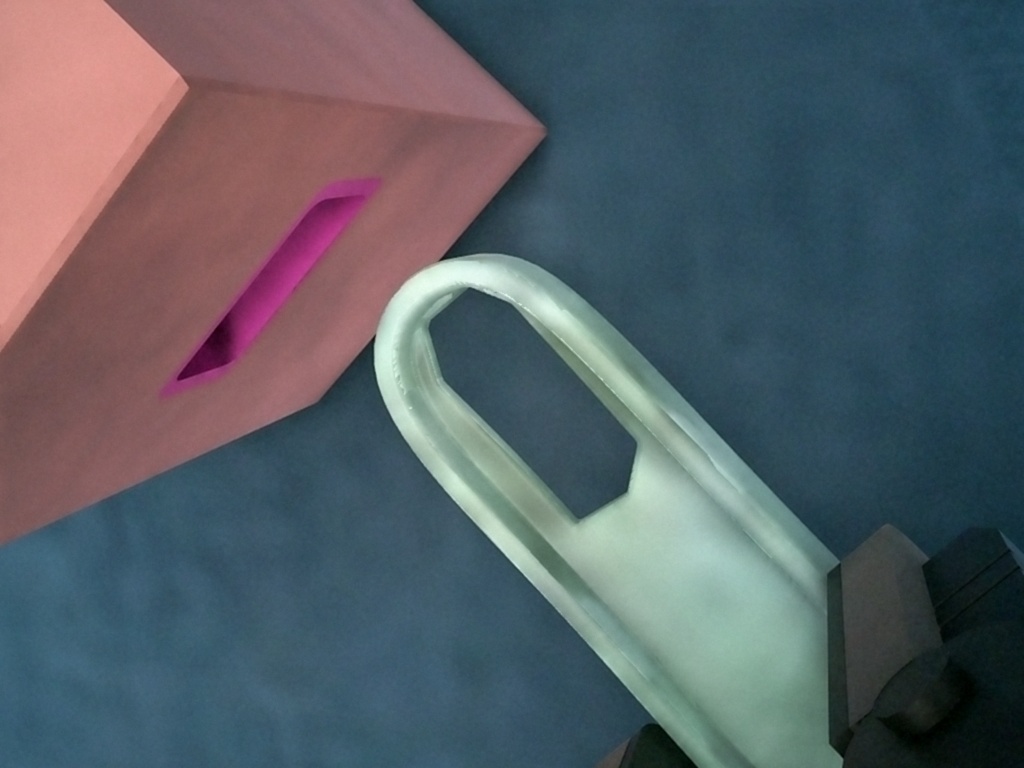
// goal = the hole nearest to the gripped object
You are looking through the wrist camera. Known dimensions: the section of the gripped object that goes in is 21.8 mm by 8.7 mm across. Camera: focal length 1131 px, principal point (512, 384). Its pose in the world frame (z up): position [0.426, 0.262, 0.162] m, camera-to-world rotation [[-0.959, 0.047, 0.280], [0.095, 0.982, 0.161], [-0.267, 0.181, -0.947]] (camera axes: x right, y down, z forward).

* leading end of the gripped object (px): (411, 284)
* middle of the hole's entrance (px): (272, 287)
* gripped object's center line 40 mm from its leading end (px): (701, 584)
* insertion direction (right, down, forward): [-0.72, -0.70, 0.07]
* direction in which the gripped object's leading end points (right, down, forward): [-0.69, -0.72, 0.09]
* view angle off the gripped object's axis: 77.7°
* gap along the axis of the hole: 11 mm
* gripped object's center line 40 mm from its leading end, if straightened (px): (709, 574)
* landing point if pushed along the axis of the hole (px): (330, 205)
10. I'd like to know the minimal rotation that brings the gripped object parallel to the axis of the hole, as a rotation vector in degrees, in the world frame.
[-1, -1, 1]
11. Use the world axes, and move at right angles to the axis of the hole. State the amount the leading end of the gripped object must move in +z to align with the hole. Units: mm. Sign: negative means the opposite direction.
-2
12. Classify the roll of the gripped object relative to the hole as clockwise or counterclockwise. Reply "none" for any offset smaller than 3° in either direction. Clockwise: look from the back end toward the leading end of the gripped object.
none
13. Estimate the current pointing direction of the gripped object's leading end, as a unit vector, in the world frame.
[0.66, -0.75, -0.03]
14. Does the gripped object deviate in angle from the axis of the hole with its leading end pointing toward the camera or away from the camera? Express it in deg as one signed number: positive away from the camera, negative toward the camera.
1.1
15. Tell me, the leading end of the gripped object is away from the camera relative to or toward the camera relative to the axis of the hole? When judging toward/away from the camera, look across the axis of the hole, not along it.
toward
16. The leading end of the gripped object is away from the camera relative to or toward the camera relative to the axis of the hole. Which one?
toward
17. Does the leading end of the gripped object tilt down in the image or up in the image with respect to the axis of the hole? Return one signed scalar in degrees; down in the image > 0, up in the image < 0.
-1.8
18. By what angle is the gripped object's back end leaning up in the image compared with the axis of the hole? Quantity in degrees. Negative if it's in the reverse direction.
-1.8
